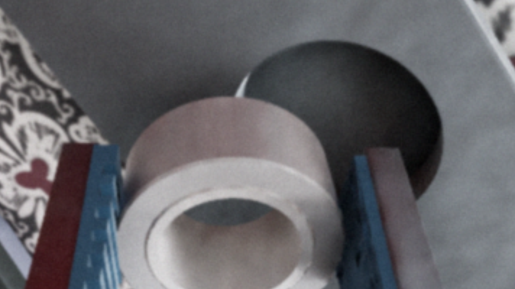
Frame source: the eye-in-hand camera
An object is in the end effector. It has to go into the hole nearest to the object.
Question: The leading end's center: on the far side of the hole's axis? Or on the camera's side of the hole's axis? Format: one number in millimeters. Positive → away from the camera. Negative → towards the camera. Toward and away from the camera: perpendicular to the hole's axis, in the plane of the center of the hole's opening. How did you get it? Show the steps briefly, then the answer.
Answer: Leading end at (226, 180), hole at (331, 140)
Gap along the axis ≈ 13.9 mm
Pushed straight in, it lands at (244, 145)
Its miss has a component of 37.1 px away from the camera
Scale that way ≈ 4.03 px/mm
Offset = 37.1 / 4.03 = 9.2 mm
So: 9.2
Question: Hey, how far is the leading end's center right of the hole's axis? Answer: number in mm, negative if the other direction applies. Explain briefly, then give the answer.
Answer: Leading end at (226, 180), hole at (331, 140)
Gap along the axis ≈ 13.9 mm
Pushed straight in, it lands at (244, 145)
Its miss has a component of 78.1 px left
Scale that way ≈ 4.77 px/mm
Offset = 78.1 / 4.77 = 16.4 mm
So: -16.4
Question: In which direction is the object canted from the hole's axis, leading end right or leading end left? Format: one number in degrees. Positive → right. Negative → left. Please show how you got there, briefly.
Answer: Leading end at (226, 180)
10 mm back along its center line: (228, 216)
If it were straight, that would be at (211, 210)
The difference has a component of 17.9 px right
At about 5.49 px/mm, that's 17.9 / 5.49 = 3.3 mm
Its rear end leans asin(3.3 / 10) = 19° that way, so its leading end points left
So: -19
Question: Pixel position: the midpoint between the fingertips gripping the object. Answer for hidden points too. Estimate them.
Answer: (229, 190)
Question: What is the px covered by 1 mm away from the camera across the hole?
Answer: 4.2
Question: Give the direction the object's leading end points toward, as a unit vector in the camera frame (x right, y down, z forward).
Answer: [-0.04, -0.54, 0.84]
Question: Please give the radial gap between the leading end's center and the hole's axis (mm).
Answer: 18.8 mm
